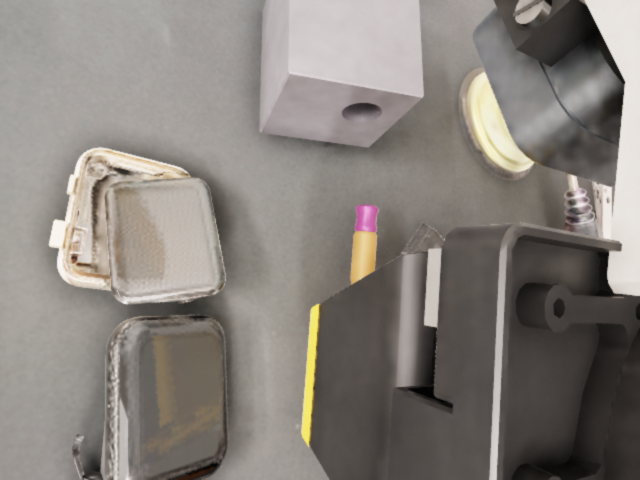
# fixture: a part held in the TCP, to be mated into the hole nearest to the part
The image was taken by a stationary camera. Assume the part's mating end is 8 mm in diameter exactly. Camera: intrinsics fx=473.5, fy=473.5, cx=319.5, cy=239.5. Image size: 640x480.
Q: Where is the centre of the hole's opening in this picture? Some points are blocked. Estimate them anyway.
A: (361, 112)
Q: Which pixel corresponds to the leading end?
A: (367, 206)
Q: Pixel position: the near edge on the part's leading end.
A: (367, 204)
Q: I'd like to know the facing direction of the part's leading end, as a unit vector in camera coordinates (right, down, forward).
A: [0.08, -0.99, 0.08]
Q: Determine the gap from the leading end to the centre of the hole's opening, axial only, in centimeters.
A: 3.0 cm
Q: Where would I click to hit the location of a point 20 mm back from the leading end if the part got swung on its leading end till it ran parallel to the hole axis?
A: (368, 264)
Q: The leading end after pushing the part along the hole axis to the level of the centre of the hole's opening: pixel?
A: (365, 124)
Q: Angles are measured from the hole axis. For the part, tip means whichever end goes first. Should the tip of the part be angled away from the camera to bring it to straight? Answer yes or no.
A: yes
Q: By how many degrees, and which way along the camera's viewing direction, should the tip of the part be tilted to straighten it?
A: 7° away from the camera
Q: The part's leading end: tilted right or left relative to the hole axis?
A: right
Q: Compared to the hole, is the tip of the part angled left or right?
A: Right.
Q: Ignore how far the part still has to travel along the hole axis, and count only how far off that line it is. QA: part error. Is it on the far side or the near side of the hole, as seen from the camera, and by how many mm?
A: Far side, 9 mm
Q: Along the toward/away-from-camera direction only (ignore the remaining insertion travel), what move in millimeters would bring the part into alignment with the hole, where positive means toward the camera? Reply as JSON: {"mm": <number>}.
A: {"mm": 9}
